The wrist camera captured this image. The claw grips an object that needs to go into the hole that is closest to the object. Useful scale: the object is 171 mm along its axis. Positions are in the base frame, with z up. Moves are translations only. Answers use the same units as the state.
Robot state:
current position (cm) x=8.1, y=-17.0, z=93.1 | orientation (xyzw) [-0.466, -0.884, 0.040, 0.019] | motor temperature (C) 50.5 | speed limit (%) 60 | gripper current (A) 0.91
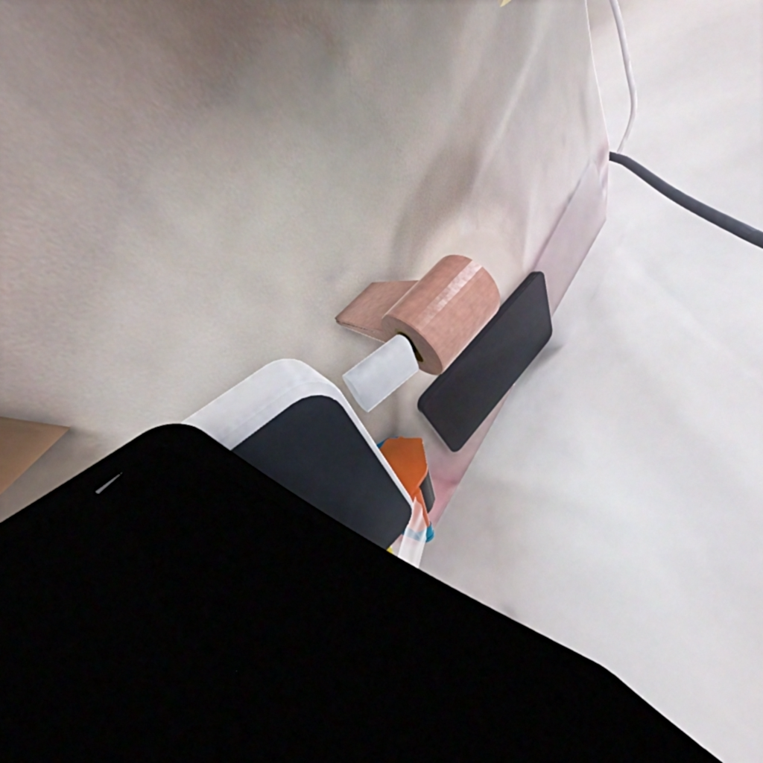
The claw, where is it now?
x=8.1, y=-17.0, z=93.1
